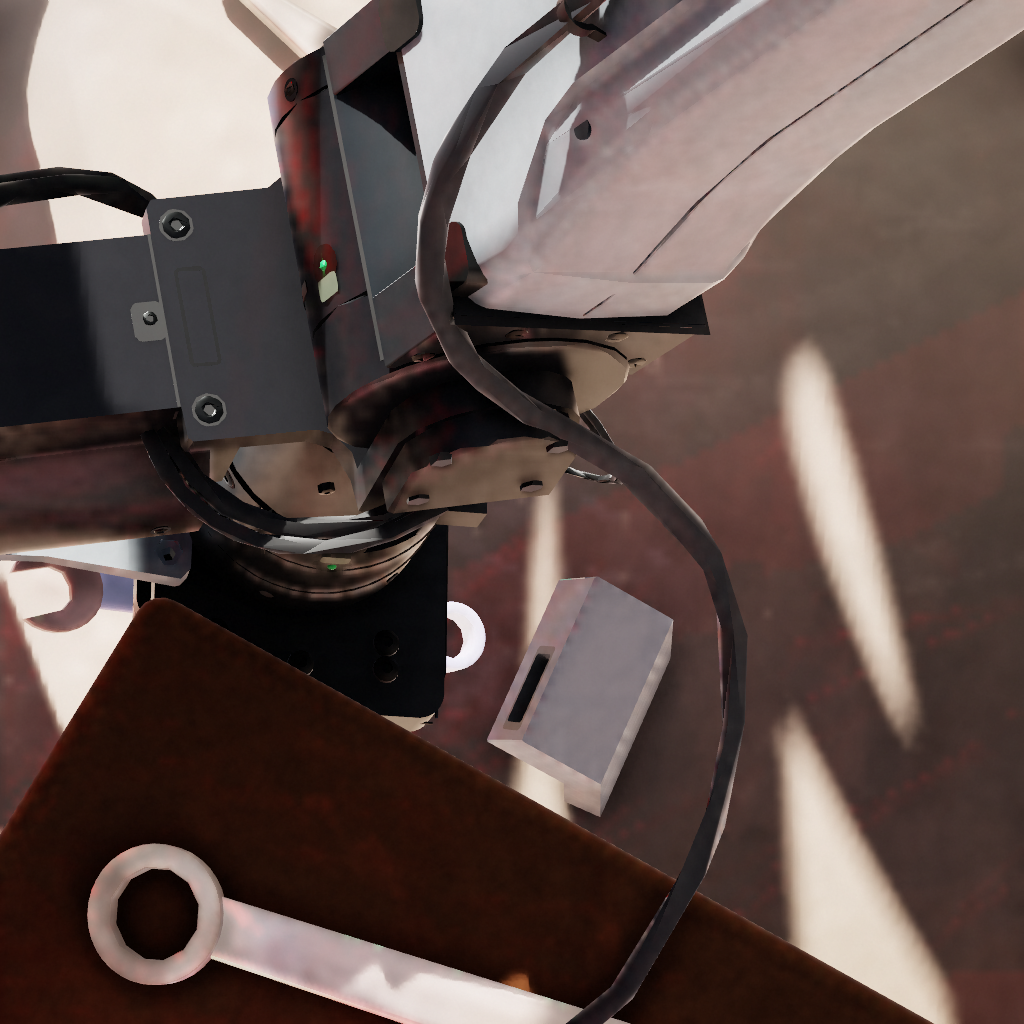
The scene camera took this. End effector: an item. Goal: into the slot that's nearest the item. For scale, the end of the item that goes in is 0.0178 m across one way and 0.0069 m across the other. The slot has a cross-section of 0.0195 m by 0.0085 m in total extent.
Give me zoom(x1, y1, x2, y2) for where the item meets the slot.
zoom(430, 590, 620, 780)
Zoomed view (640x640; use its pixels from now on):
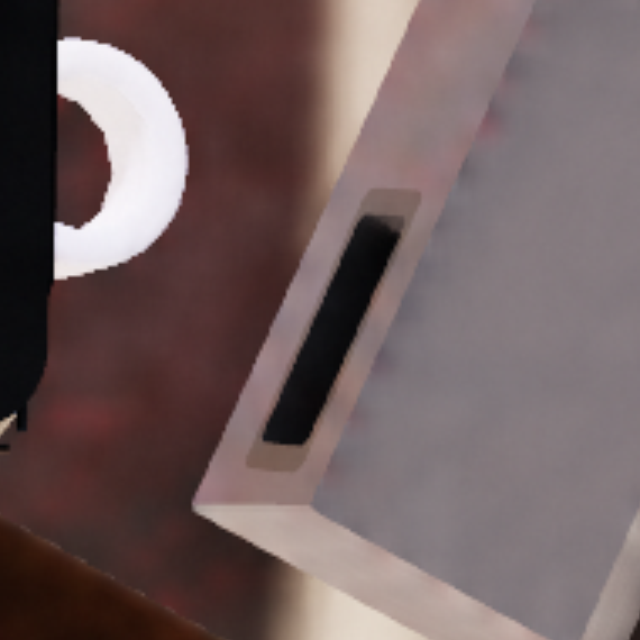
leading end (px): [170, 171]
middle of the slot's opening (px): [333, 329]
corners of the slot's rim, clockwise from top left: [360, 215], [410, 212], [306, 445], [257, 445]
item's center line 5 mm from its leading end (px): [109, 163]
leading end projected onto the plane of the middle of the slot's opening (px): [333, 263]
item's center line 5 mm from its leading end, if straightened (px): [115, 141]

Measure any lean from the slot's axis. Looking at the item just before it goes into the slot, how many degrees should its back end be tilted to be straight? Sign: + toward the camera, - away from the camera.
-5°

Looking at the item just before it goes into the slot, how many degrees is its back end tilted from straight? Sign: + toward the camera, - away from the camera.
+5°

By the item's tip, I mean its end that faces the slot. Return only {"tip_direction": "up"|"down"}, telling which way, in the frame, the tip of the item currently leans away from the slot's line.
{"tip_direction": "up"}

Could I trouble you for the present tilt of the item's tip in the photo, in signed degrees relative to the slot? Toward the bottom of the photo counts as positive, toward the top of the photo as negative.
-20°

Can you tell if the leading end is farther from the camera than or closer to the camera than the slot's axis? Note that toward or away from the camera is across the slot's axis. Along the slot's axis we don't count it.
farther

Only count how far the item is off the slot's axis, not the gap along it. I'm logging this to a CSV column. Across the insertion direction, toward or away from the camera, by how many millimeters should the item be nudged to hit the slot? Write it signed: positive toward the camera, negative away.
6.3

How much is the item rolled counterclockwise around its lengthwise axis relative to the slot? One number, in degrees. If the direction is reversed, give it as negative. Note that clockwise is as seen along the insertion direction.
11
